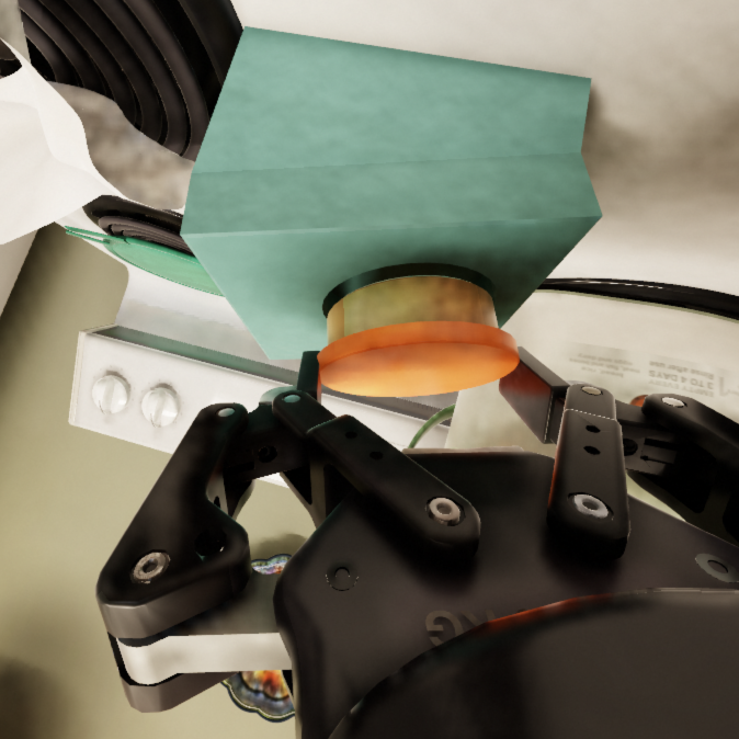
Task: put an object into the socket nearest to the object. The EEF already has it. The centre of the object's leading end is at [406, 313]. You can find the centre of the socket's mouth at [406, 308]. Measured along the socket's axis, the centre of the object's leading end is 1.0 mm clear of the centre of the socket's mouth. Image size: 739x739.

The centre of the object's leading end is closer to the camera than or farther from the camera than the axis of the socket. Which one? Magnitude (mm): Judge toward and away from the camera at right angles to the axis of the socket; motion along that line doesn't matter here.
3.7 mm farther

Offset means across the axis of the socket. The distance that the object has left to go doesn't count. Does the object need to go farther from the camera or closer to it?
Closer to the camera, by 3.7 mm.

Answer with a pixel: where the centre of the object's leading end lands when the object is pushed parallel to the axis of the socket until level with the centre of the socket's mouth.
[406, 311]

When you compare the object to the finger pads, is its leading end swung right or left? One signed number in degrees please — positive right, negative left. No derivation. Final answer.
0

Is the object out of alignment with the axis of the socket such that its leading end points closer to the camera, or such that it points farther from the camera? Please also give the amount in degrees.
0 degrees

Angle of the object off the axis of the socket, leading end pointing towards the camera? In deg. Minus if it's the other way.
0

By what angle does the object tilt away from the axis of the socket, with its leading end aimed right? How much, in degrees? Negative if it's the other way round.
-1

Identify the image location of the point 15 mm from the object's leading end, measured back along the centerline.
[410, 346]

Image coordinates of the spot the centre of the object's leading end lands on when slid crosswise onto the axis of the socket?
[406, 310]

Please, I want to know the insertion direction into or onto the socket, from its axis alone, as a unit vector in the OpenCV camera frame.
[0.00, -0.92, 0.39]
